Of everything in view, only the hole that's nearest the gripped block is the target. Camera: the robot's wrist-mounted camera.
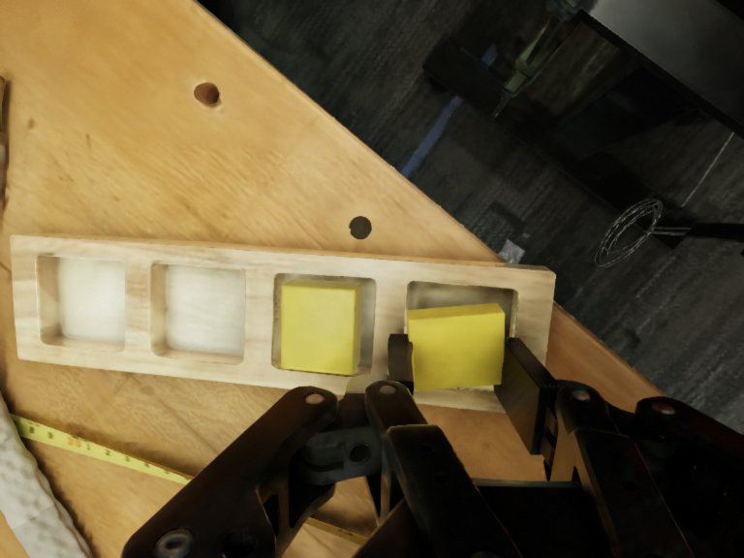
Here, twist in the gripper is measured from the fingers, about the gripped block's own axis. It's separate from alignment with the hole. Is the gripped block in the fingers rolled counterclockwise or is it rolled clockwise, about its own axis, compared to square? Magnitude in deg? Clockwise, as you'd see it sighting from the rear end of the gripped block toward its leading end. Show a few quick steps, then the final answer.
Across its leading end, its midline runs from [406, 344] to [497, 337]
Square in the fingers, that would run from [406, 339] to [497, 342]
So it's rolled about 7° counterclockwise
Answer: counterclockwise, 7°
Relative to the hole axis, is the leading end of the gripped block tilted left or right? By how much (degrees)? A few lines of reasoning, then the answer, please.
Leading end at [452, 340]
10 mm back along its center line: [456, 352]
If it were straight, that would be at [452, 348]
The difference has a component of 4.4 px right
At about 3.04 px/mm, that's 4.4 / 3.04 = 1.4 mm
Its rear end leans asin(1.4 / 10) = 8° that way, so its leading end points left
Answer: left, 8°
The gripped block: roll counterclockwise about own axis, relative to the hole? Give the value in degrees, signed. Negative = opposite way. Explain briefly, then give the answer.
Across its leading end, its midline runs from [406, 344] to [497, 337]
Matched to the hole, that would run from [406, 338] to [497, 343]
So it's rolled about 8° counterclockwise
Answer: +8
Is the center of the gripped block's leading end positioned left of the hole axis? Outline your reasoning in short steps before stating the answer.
Leading end at [452, 340], hole at [458, 336]
Gap along the axis ≈ 3.9 mm
Pushed straight in, it lands at [451, 338]
Its miss has a component of 6.0 px left
Scale that way ≈ 2.8 px/mm
Offset = 6.0 / 2.8 = 2.1 mm
Answer: yes
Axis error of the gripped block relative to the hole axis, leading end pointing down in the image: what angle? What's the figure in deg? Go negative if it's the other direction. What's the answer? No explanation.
-8
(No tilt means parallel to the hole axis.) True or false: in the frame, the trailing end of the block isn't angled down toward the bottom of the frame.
False
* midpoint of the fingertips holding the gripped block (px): [451, 356]
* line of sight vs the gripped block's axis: 25°
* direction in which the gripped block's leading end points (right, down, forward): [0.00, -0.27, 0.96]
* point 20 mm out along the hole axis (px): [459, 352]
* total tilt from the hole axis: 11°
